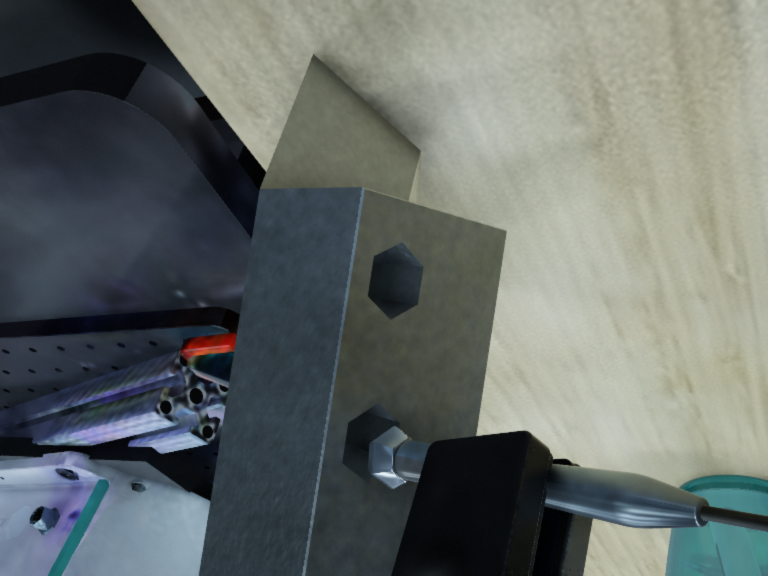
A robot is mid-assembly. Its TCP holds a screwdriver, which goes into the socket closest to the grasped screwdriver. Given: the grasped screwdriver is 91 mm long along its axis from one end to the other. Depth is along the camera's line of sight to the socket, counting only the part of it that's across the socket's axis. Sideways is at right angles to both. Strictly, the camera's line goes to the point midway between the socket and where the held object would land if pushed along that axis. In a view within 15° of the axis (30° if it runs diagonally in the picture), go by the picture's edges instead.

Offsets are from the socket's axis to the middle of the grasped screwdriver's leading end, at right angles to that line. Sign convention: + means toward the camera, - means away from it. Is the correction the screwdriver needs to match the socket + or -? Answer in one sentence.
The correction is -.
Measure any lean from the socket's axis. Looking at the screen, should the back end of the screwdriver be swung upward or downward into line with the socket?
downward
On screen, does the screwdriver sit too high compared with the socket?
No
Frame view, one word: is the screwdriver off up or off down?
down
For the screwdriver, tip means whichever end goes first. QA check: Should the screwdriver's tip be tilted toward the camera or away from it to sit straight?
The tip should be tilted 8° toward the camera.
